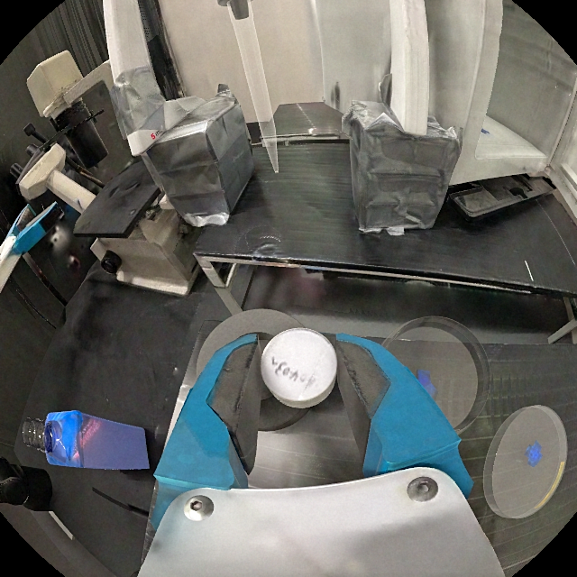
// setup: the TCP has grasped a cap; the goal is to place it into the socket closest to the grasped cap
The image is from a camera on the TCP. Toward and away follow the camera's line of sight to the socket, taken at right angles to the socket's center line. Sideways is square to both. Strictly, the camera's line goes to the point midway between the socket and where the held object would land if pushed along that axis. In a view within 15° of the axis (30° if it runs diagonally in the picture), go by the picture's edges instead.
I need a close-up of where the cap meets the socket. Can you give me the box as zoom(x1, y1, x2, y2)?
zoom(190, 270, 440, 520)
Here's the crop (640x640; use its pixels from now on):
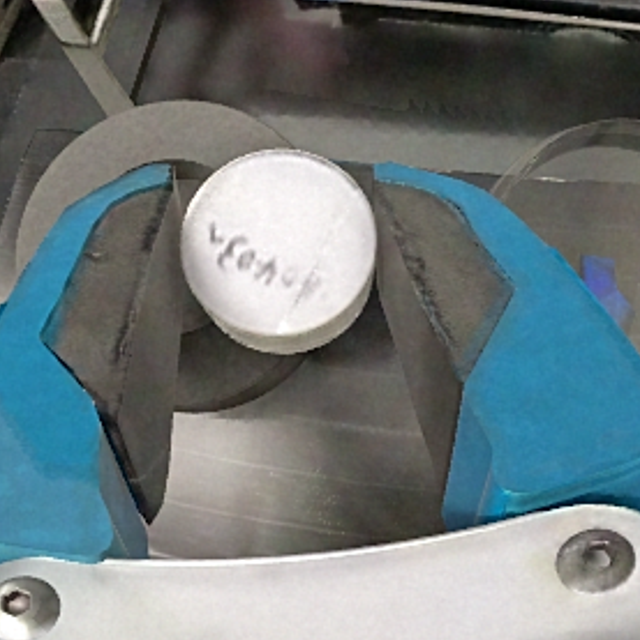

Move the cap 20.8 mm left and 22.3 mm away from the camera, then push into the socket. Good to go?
Yes. It's already straight, so go ahead.
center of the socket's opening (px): (164, 243)
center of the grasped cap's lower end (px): (284, 265)
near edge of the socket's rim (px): (212, 321)
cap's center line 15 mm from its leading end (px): (279, 249)
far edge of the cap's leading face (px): (236, 197)
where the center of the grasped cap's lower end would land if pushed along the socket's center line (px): (286, 270)
